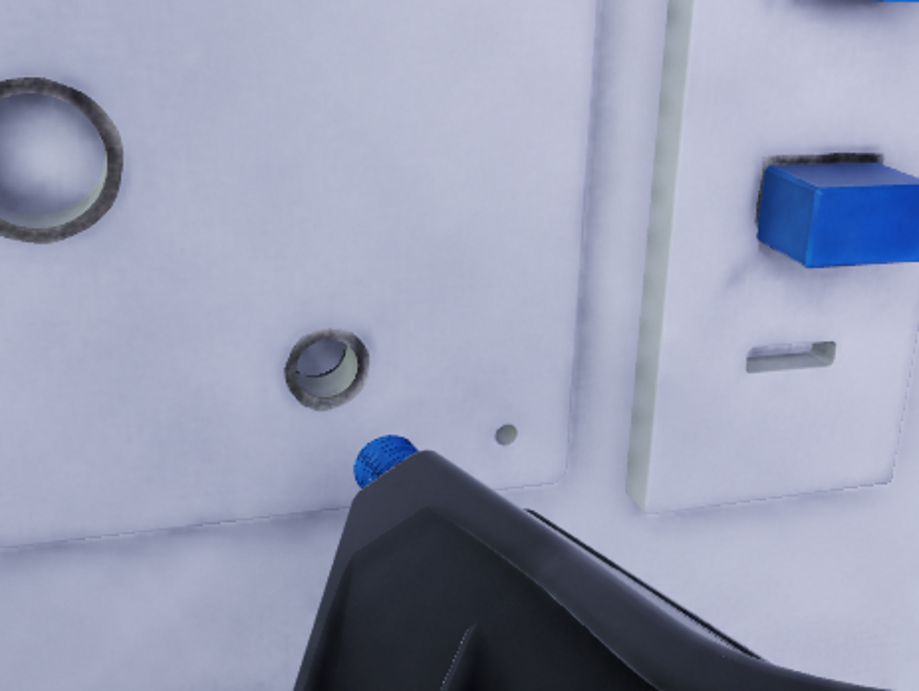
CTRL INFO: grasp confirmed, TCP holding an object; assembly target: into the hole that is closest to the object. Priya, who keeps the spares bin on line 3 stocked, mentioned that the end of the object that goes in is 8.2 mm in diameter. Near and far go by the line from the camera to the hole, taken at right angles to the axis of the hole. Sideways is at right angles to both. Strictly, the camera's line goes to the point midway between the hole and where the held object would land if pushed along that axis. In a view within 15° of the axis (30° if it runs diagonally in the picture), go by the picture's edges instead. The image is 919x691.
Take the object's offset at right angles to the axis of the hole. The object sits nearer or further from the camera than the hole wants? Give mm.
Nearer, 2 mm.
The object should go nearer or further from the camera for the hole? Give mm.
Further, 2 mm.
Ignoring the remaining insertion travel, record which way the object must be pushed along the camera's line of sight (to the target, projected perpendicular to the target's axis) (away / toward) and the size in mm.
Away, 2 mm
